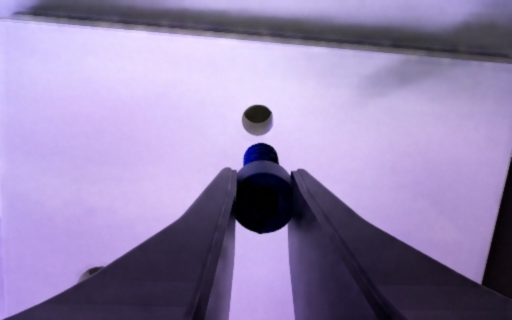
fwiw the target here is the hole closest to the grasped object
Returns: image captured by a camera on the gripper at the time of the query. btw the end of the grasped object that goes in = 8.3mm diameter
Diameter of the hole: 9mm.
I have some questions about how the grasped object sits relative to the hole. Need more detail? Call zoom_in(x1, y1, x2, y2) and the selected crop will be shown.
zoom_in(180, 100, 320, 240)
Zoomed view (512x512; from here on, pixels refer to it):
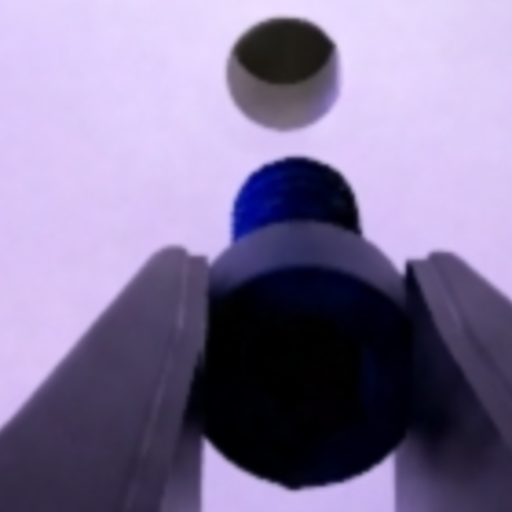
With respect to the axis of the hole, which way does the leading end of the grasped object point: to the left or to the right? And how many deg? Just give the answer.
Right, 1 deg
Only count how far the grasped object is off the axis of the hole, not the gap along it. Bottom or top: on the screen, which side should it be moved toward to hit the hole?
top
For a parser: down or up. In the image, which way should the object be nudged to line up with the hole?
up
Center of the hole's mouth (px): (285, 74)
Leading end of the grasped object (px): (295, 214)
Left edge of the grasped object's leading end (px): (231, 214)
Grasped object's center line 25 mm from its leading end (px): (299, 360)
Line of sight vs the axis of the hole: 14 deg
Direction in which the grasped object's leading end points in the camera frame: [0.00, -0.32, 0.95]
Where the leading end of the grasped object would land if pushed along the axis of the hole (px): (288, 93)
